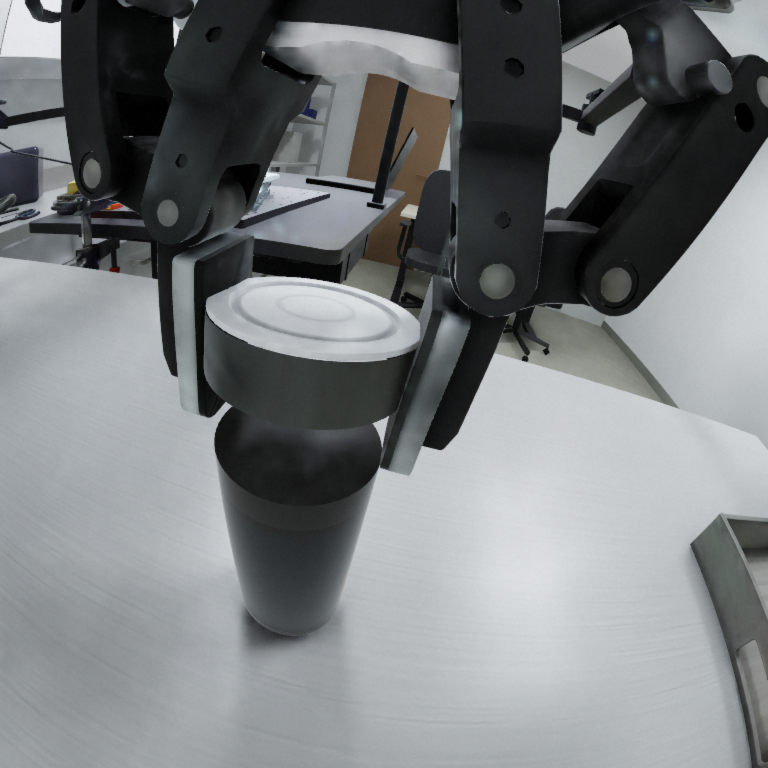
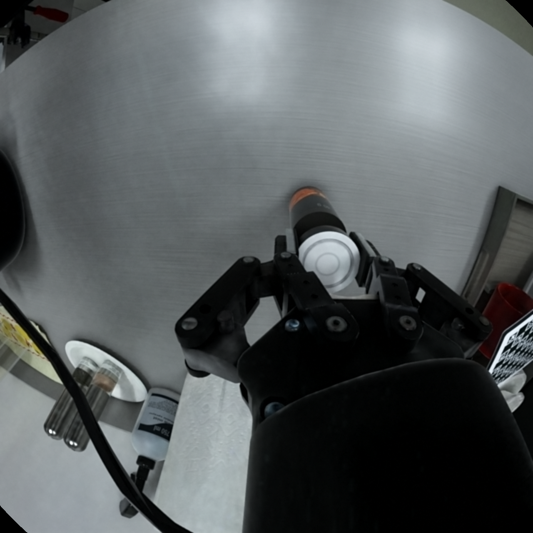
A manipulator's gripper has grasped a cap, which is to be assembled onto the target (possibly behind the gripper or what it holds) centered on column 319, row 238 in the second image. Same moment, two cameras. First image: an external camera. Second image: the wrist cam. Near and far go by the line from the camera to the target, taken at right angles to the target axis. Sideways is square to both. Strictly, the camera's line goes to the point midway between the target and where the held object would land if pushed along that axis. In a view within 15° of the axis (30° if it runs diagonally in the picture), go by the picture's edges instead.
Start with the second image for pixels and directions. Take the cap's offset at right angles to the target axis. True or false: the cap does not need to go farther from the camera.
True
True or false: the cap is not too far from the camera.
False
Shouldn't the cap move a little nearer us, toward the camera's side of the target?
Yes
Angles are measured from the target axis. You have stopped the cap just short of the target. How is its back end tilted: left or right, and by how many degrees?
Right, 3°
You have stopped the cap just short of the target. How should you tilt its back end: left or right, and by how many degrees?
Left, 3°
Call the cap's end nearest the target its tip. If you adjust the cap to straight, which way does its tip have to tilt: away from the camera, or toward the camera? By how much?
Toward the camera, 5 degrees
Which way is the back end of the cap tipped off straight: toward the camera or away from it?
The back end is tipped toward the camera.
